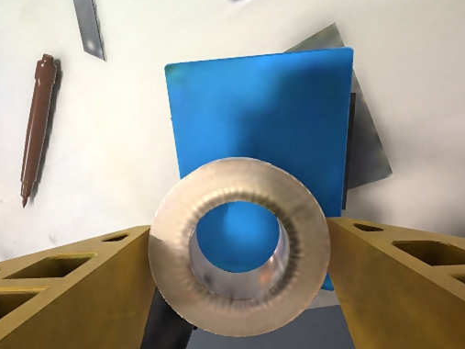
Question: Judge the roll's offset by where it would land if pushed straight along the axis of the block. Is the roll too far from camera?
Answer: Yes
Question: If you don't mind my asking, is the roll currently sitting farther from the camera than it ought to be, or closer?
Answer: farther
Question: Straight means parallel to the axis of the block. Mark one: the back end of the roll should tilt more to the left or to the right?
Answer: left
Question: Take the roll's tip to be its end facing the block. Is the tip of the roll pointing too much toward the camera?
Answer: No
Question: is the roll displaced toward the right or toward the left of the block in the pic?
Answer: toward the left
